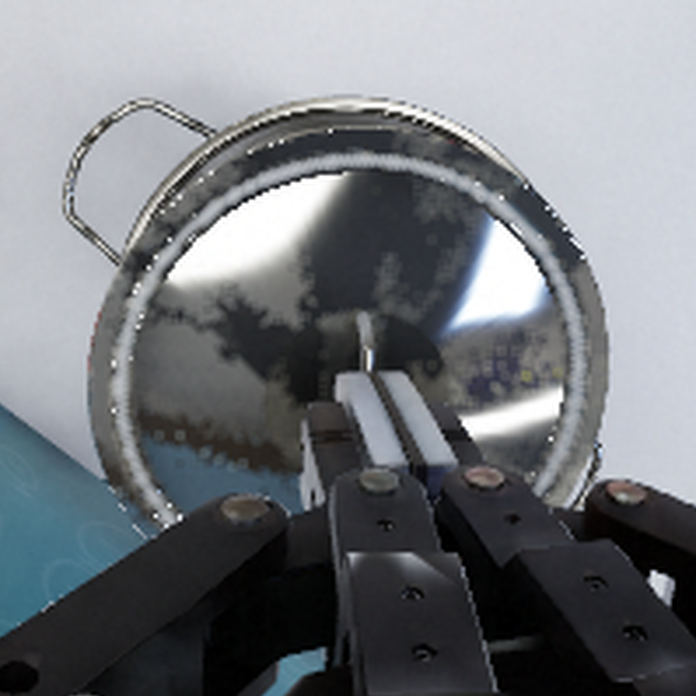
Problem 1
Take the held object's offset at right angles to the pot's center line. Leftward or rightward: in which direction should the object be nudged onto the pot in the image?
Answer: Leftward
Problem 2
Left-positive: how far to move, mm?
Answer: 1.7 mm
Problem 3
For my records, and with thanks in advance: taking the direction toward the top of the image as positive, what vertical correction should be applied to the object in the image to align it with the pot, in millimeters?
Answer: +6.6 mm
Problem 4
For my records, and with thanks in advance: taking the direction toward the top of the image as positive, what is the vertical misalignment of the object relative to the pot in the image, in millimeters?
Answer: -6.6 mm
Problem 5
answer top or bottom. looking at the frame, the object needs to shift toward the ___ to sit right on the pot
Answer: top
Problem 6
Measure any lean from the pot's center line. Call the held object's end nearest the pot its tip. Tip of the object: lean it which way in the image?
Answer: Right
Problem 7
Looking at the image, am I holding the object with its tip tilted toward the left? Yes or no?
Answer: Yes
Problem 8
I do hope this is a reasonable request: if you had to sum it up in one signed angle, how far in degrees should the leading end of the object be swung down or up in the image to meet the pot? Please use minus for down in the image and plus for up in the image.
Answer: -5°
